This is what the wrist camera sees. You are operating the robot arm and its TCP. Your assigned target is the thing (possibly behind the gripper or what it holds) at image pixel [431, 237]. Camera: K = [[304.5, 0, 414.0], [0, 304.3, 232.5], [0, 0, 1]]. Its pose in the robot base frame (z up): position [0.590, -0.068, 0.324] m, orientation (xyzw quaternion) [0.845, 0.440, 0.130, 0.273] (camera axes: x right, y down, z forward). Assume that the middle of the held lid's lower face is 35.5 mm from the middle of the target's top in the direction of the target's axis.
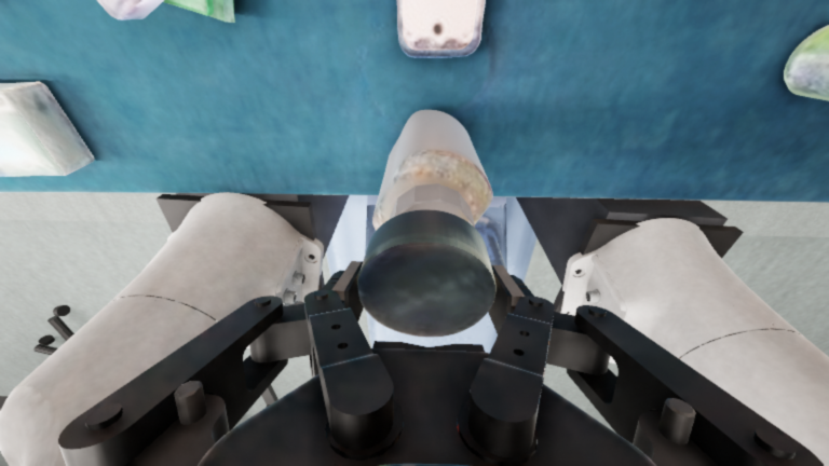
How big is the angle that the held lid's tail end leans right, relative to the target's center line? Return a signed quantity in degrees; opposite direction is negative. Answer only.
-1

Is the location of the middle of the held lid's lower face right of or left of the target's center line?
left

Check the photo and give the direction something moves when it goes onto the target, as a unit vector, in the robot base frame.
[0.00, 0.00, -1.00]

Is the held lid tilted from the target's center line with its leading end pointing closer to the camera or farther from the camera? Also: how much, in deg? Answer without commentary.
1° closer

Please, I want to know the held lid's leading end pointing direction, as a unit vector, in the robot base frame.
[0.00, 0.02, -1.00]

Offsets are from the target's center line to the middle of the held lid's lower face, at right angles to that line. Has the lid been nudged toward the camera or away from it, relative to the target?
Toward it

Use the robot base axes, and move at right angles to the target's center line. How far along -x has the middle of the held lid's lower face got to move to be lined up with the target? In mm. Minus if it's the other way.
-12

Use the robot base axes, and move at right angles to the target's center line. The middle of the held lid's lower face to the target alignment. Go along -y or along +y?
-y

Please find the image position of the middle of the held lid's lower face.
(426, 260)

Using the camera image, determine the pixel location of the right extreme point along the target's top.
(476, 236)

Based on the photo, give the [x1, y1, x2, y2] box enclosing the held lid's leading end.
[366, 209, 487, 300]

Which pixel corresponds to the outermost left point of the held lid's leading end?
(367, 261)

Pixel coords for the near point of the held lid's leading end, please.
(424, 209)

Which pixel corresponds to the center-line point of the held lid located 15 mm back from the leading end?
(426, 281)

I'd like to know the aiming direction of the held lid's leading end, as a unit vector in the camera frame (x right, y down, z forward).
[0.04, -0.58, 0.81]

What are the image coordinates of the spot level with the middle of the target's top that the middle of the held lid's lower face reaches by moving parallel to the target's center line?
(425, 222)

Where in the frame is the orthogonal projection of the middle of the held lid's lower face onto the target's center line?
(433, 277)
